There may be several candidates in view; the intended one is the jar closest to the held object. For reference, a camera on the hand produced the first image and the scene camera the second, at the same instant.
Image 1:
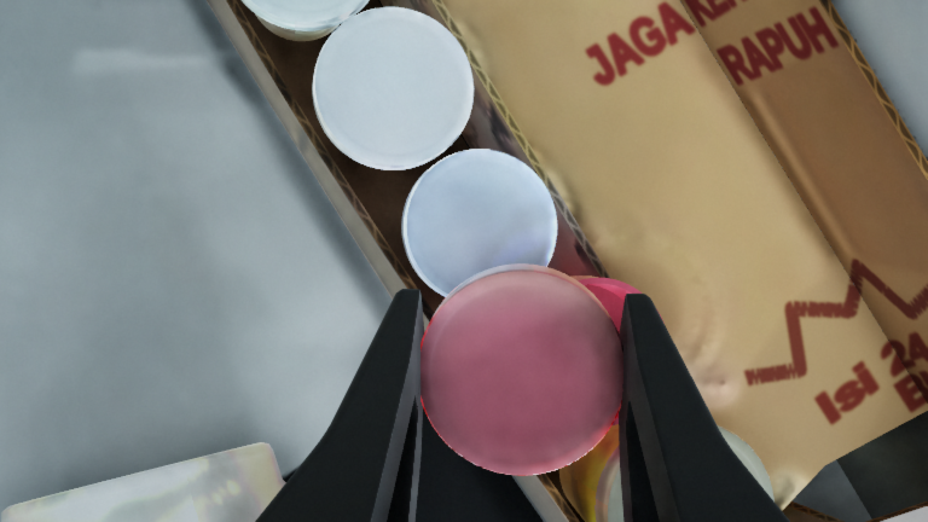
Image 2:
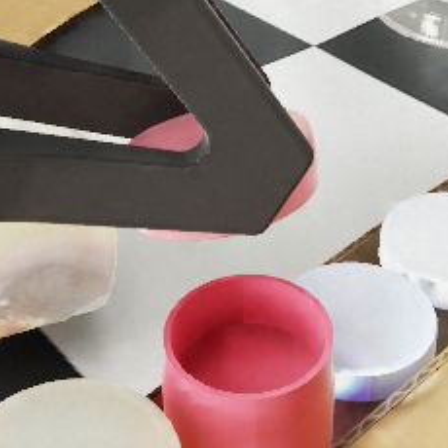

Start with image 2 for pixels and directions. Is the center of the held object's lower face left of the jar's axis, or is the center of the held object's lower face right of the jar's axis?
Left
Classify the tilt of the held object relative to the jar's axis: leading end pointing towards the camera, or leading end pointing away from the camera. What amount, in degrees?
Towards, 12 degrees
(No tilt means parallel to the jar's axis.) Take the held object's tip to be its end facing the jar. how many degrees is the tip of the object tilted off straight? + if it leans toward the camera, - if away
+12°
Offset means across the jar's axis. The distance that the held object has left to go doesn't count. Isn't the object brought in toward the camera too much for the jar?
No
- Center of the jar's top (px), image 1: [598, 352]
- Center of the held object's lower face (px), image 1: [520, 362]
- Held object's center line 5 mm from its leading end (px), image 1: [521, 369]
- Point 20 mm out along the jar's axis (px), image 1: [640, 358]
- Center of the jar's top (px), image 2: [248, 331]
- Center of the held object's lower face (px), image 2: [223, 192]
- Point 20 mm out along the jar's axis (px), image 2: [248, 222]
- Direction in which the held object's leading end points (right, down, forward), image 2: [0.16, 0.95, 0.27]
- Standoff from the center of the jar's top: 13.1 mm
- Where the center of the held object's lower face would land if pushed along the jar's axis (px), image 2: [224, 258]
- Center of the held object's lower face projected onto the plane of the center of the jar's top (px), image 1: [502, 358]
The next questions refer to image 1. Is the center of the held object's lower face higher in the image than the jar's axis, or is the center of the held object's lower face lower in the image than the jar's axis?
Lower
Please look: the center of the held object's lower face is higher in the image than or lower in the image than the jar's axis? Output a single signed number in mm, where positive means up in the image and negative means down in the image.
-4.0
